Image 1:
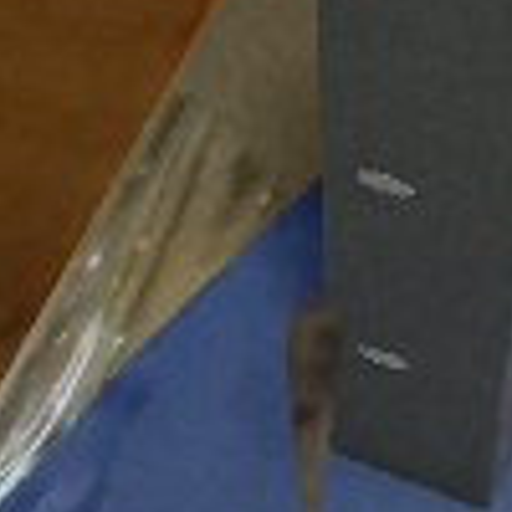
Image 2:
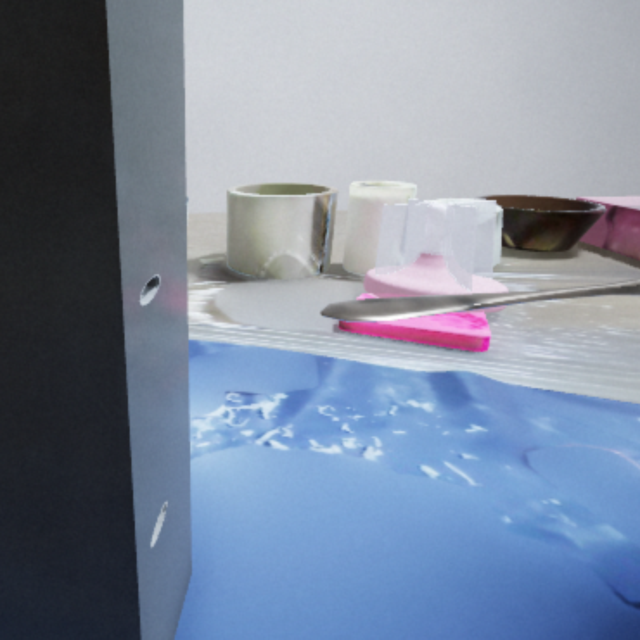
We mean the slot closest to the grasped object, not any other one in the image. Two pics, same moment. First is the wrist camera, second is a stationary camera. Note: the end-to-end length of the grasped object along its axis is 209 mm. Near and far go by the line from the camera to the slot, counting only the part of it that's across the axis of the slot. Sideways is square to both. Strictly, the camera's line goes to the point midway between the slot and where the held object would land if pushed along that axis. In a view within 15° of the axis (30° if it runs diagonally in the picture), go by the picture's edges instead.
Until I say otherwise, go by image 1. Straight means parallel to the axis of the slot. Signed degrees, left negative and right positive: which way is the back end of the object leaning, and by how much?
+25°

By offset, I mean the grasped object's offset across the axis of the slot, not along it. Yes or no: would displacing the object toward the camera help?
Yes

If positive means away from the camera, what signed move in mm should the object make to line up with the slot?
-2.1 mm

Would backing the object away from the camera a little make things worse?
Yes
